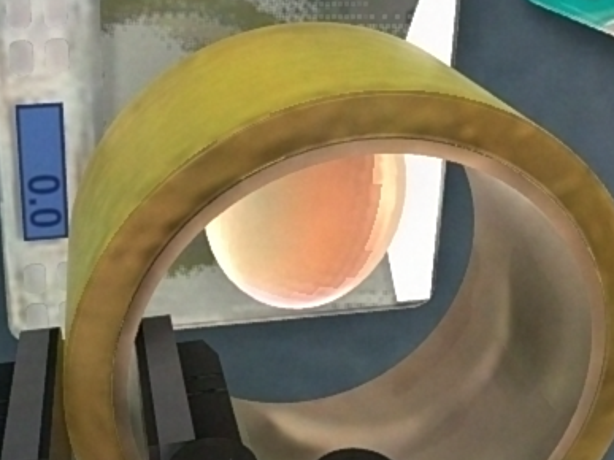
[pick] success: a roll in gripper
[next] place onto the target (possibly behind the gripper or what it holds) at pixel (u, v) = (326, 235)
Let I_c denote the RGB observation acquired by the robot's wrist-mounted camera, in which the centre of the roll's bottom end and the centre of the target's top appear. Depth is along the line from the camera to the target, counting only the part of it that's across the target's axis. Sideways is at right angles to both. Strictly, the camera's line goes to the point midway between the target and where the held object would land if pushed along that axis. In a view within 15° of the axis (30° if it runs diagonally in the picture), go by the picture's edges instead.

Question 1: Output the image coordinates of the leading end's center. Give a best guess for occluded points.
(299, 246)
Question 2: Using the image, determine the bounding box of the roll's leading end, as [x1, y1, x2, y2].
[67, 21, 517, 440]
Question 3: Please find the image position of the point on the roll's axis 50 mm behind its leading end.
(363, 371)
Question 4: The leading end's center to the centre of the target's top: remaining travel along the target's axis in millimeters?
3.7 mm
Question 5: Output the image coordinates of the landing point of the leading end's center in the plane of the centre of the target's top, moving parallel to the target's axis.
(296, 239)
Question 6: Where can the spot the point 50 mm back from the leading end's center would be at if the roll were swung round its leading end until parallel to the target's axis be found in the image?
(365, 370)
